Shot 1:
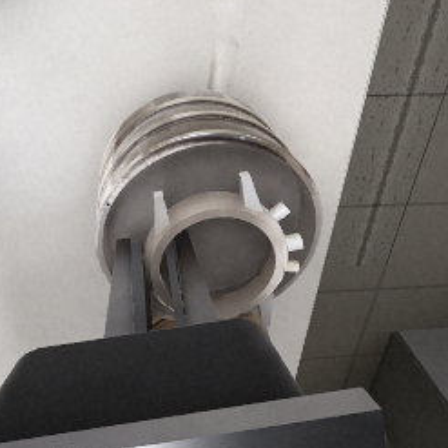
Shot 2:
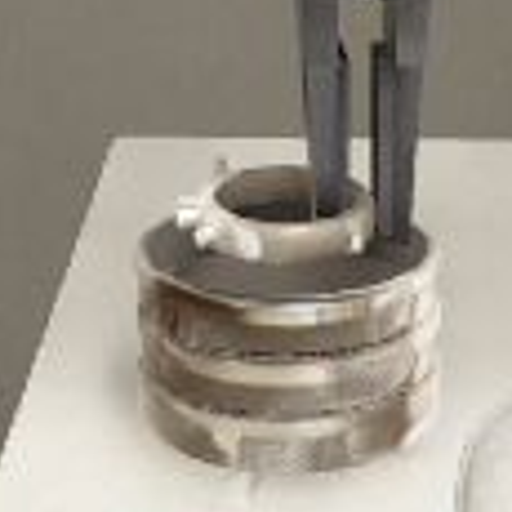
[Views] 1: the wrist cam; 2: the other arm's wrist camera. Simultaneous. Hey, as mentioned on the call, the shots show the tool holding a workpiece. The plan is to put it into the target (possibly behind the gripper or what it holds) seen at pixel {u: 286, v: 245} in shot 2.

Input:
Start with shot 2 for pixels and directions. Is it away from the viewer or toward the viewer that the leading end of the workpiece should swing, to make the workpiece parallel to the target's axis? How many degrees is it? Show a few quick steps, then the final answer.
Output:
If it were straight, the workpiece would be seen about 70° from end-on
It's seen about 67° from end-on
Its tail end leans 70 - 67 = 3° toward the viewer, so its leading end points away from the viewer
Answer: 3° toward
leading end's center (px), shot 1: [212, 249]
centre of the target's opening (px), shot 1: [210, 241]
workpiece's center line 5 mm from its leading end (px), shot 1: [215, 259]
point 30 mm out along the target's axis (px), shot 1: [232, 319]
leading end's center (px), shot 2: [285, 232]
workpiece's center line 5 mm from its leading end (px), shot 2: [285, 211]
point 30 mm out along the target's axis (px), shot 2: [285, 117]
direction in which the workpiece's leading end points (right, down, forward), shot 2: [0.00, 0.94, 0.34]
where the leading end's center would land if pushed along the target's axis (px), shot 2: [285, 244]
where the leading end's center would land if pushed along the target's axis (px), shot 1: [210, 243]
